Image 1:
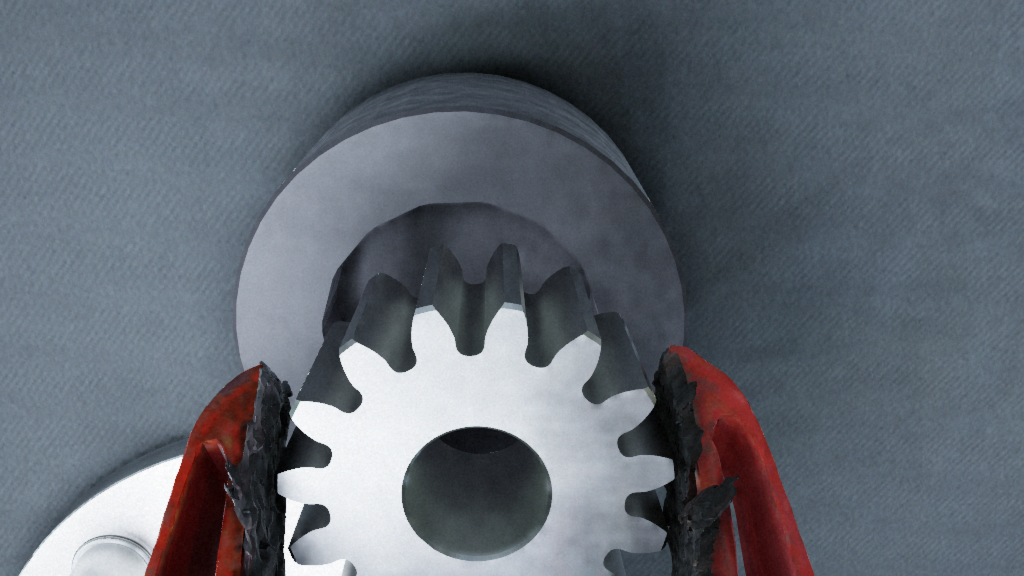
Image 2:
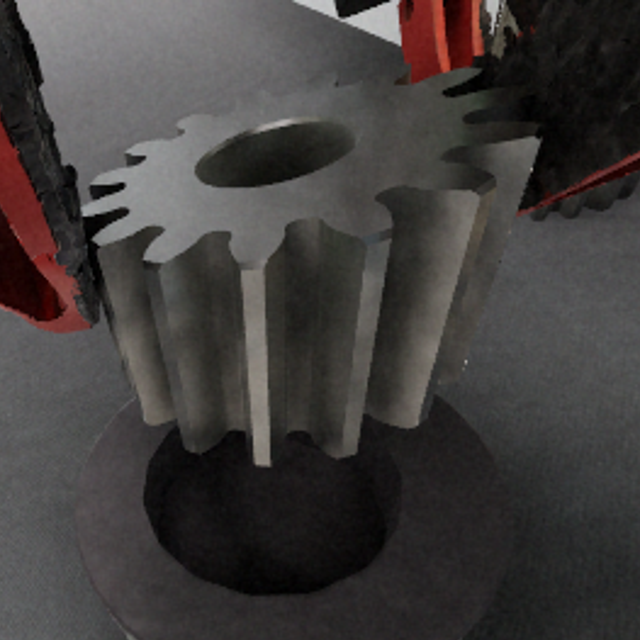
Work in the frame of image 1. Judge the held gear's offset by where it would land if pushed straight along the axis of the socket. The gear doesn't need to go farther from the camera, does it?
Yes, it does.
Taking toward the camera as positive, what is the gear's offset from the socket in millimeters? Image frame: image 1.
2.7 mm
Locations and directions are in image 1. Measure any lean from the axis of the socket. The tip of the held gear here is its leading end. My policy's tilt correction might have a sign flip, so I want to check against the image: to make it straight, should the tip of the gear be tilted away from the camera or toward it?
The tip should be tilted toward the camera.
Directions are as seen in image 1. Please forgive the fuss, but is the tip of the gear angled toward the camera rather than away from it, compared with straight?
No
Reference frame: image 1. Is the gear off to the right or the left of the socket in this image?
The right
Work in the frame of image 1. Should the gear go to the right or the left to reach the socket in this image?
The left
